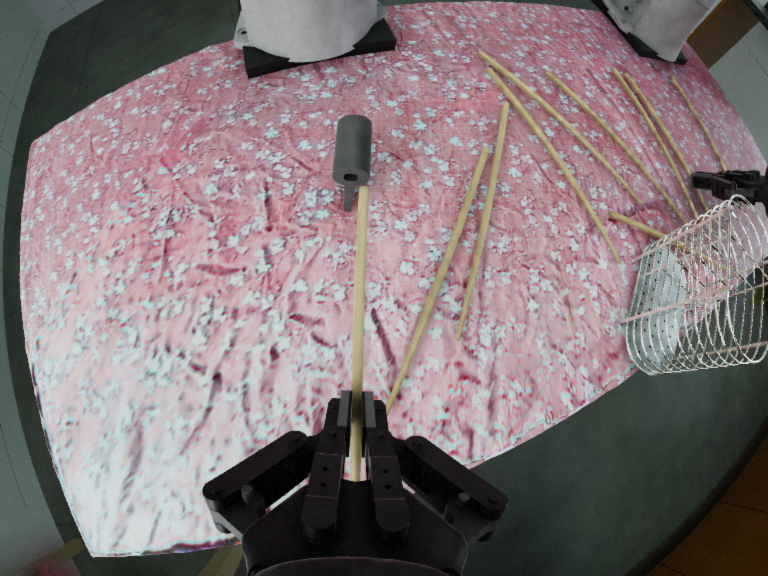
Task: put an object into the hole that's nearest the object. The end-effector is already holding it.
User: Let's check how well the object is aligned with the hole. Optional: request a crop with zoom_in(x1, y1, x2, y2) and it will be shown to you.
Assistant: zoom_in(330, 140, 430, 240)
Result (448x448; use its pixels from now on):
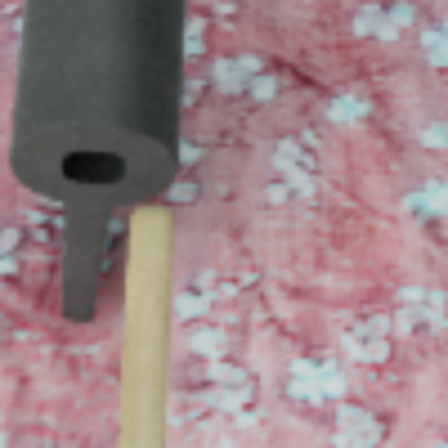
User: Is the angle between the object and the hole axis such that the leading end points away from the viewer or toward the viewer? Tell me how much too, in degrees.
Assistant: 0 degrees
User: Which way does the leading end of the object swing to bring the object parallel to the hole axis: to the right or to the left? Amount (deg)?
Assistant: 0 degrees
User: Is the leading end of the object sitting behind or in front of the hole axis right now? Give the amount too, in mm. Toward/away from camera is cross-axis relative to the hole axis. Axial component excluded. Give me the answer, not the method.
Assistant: 2.4 mm in front
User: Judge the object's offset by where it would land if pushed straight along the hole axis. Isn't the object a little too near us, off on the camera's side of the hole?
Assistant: Yes
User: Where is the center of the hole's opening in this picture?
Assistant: [93, 167]
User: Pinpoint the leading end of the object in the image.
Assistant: [152, 209]
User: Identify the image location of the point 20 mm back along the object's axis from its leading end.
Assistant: [147, 325]
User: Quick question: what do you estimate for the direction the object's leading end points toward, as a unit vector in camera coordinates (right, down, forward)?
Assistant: [0.02, -0.98, 0.21]
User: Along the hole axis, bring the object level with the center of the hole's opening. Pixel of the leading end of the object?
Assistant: [155, 163]
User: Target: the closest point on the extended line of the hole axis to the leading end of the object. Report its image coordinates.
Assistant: [90, 213]
